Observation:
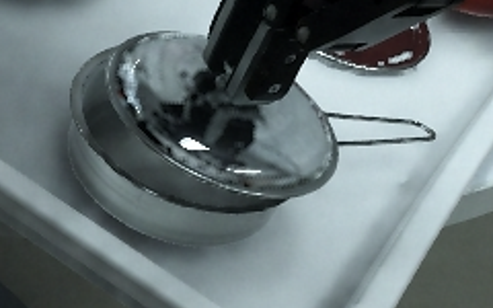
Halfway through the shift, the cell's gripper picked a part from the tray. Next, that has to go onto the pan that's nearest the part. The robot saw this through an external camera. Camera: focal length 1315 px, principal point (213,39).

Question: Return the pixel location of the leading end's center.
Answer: (222,112)
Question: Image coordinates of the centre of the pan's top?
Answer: (192,121)
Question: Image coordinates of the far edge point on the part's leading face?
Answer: (246,55)
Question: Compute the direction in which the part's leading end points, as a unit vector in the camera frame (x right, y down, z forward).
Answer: [-0.38, 0.78, 0.49]
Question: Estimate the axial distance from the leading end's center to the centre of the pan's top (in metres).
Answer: 0.016 m
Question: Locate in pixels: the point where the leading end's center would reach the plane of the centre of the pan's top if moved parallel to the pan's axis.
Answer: (209,142)
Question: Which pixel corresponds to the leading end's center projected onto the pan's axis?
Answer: (205,91)
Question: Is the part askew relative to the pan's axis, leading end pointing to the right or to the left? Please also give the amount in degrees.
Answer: Left, 3°
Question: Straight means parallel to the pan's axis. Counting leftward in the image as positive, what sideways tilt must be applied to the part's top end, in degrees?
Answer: 3°
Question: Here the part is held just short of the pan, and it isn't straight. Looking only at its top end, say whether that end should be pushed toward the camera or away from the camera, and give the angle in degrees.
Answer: Toward the camera, 3°
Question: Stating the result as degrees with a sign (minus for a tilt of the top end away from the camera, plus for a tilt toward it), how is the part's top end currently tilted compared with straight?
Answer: -3°
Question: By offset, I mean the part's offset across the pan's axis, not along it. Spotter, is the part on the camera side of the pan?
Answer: Yes
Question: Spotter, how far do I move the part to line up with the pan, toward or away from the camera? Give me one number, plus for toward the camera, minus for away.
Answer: -8 mm
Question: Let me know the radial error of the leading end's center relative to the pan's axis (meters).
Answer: 0.012 m
